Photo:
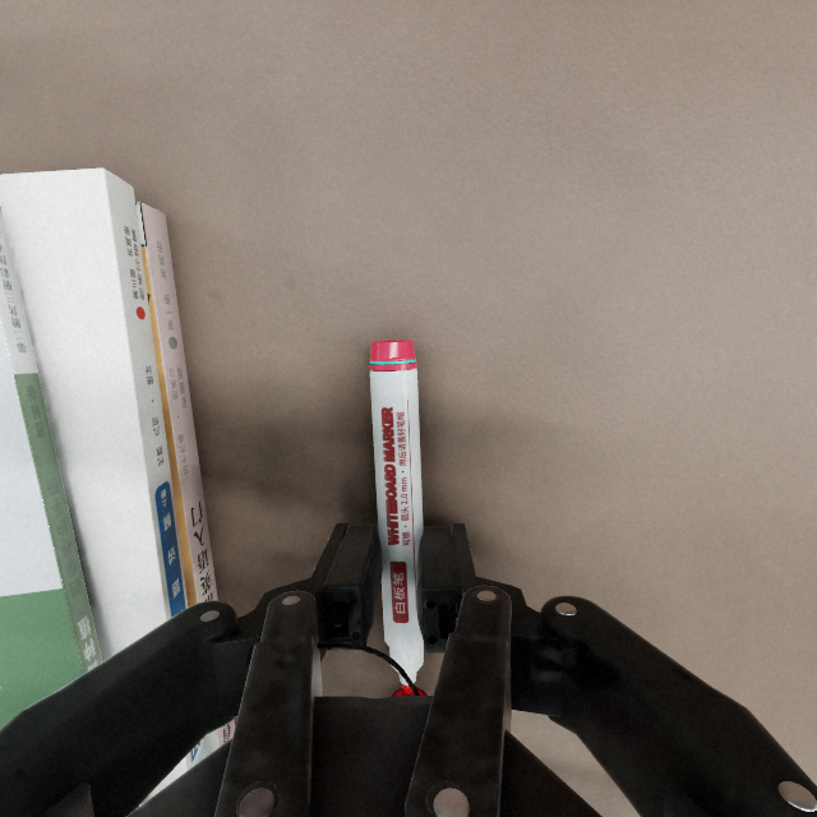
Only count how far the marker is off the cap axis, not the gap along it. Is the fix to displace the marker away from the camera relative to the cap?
No
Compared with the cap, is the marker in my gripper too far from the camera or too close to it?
It's too far from the camera.
